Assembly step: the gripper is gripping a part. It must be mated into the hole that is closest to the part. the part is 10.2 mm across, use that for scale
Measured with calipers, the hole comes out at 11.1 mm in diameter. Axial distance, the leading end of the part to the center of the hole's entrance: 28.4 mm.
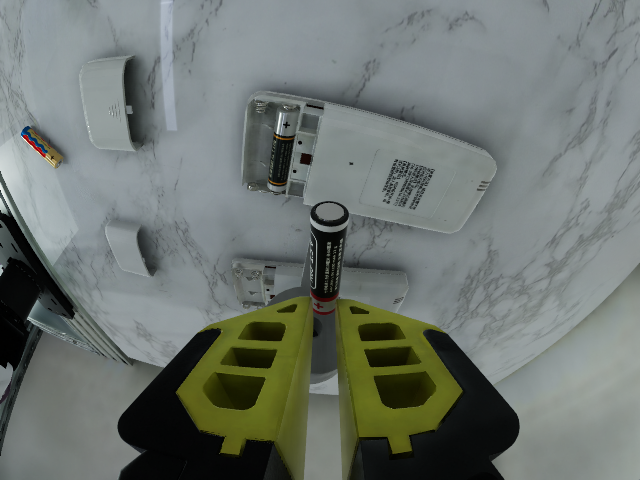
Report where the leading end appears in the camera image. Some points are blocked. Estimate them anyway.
[323, 305]
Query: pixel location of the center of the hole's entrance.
[310, 326]
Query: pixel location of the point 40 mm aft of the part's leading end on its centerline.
[329, 224]
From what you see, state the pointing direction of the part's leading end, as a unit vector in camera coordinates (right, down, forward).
[-0.03, 0.72, 0.70]
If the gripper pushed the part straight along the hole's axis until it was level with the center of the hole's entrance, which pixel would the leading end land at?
[310, 338]
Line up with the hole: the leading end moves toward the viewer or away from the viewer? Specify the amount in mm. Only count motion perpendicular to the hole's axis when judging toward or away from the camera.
away, 5.8 mm
